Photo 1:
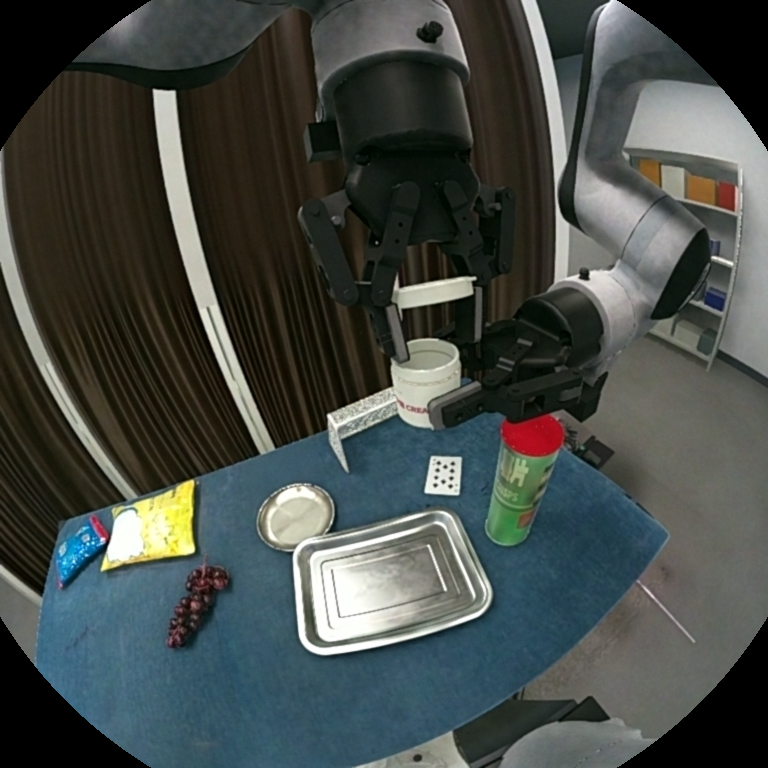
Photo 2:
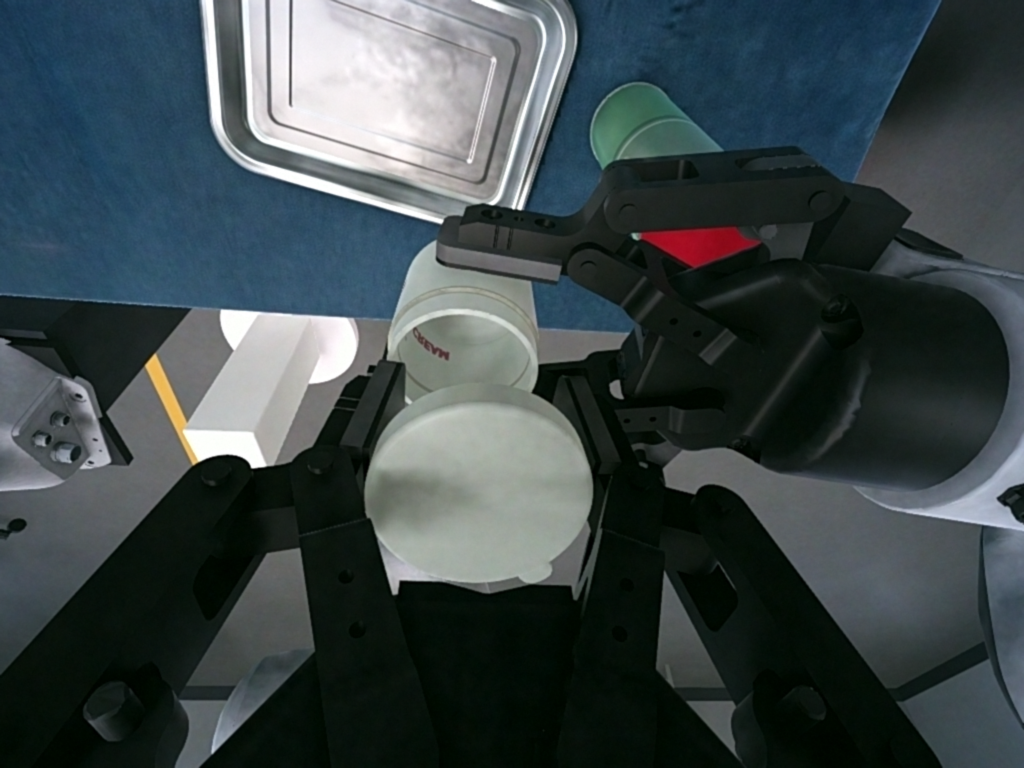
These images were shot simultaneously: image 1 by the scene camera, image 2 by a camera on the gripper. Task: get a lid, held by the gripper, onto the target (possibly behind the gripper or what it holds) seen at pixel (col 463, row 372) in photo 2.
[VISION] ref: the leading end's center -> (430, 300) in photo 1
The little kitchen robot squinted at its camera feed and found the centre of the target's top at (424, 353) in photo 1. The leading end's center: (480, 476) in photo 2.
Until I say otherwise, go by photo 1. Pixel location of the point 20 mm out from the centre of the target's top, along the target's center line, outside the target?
(422, 325)

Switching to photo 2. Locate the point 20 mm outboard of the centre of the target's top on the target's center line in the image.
(459, 420)

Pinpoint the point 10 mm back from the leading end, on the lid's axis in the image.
(480, 503)

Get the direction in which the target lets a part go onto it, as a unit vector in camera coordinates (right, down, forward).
[-0.02, -0.67, 0.74]

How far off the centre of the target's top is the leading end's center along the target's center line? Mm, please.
36 mm

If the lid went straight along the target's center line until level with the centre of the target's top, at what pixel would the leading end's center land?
(483, 380)

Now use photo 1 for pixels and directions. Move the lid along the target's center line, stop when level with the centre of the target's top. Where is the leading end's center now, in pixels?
(434, 351)

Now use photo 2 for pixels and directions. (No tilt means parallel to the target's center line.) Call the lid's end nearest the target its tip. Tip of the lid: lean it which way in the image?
Right

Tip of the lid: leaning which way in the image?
Left

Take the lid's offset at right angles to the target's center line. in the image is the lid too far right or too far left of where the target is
too far right

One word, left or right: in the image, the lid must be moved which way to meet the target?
left

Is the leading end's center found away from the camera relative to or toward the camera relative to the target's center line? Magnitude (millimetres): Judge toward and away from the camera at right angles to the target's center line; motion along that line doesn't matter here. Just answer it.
3 mm away

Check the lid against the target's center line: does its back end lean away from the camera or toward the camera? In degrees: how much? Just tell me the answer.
15° toward

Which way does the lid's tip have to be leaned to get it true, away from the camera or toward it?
Toward
